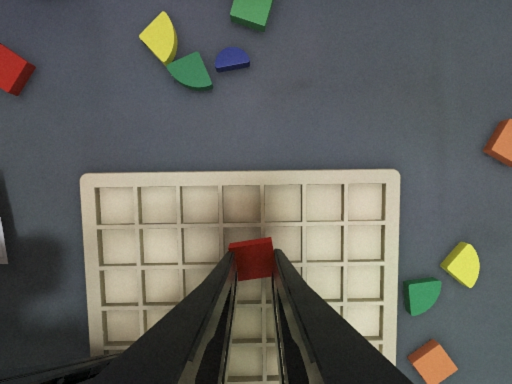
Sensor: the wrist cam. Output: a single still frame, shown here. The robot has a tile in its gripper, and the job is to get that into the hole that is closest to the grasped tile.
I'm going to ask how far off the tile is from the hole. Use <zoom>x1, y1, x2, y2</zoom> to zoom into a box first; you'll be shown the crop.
<zoom>220, 190, 320, 290</zoom>
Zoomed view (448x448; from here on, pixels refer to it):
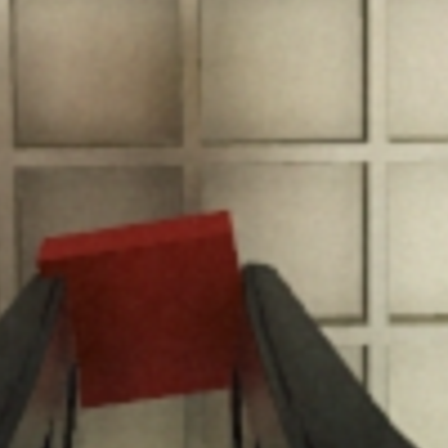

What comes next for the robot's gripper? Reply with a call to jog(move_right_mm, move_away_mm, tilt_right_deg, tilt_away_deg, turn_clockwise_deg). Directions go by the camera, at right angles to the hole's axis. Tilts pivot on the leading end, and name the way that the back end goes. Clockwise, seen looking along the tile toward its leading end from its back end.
jog(-8.4, 0.4, -2, -17, 10)

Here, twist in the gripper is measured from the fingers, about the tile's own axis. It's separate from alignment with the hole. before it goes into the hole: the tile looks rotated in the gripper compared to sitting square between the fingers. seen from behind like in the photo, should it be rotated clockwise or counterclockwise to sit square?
clockwise

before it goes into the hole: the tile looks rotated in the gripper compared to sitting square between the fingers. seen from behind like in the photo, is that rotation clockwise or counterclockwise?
counterclockwise
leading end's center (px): (151, 298)
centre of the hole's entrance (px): (99, 249)
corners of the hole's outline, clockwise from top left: (14, 168), (181, 165), (183, 329), (18, 332)
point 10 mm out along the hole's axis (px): (94, 275)
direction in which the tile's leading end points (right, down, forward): [0.00, -0.33, 0.94]
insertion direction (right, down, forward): [-0.01, -0.04, 1.00]
